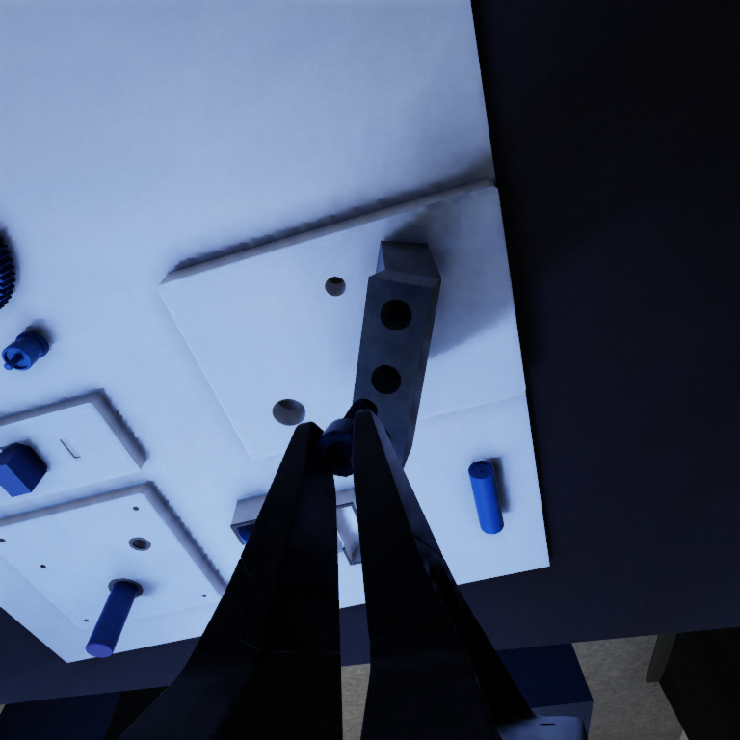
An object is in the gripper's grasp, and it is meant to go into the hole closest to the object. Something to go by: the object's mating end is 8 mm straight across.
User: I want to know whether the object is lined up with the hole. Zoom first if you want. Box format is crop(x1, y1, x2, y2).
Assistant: crop(320, 370, 440, 490)
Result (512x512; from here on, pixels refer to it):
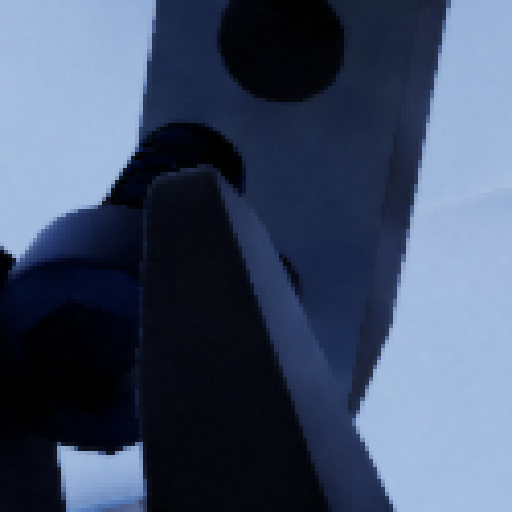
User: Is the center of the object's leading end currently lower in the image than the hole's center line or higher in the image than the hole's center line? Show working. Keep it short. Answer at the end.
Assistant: Leading end at (189, 172), hole at (281, 42)
Gap along the axis ≈ 19.4 mm
Pushed straight in, it lands at (252, 83)
Its miss has a component of 43.9 px down in the image
Scale that way ≈ 12.12 px/mm
Offset = 43.9 / 12.12 = 3.6 mm
Final answer: Lower
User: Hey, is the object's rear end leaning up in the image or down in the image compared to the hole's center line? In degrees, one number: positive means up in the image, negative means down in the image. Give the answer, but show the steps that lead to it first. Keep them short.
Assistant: Leading end at (189, 172)
20 mm back along its center line: (119, 295)
If it were straight, that would be at (106, 290)
The difference has a component of 3.9 px down in the image
At about 14.98 px/mm, that's 3.9 / 14.98 = 0.3 mm
Its rear end leans asin(0.3 / 20) = 1° that way, so its leading end points up in the image
Final answer: -1
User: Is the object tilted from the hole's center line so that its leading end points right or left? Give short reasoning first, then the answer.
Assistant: Leading end at (189, 172)
20 mm back along its center line: (119, 295)
If it were straight, that would be at (106, 290)
The difference has a component of 13.8 px right
At about 15.78 px/mm, that's 13.8 / 15.78 = 0.9 mm
Its rear end leans asin(0.9 / 20) = 3° that way, so its leading end points left
Final answer: Left
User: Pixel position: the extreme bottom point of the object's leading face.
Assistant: (189, 226)
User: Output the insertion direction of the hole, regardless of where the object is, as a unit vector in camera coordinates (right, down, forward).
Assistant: [0.24, -0.28, 0.93]
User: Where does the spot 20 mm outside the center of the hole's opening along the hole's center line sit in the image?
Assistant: (218, 129)
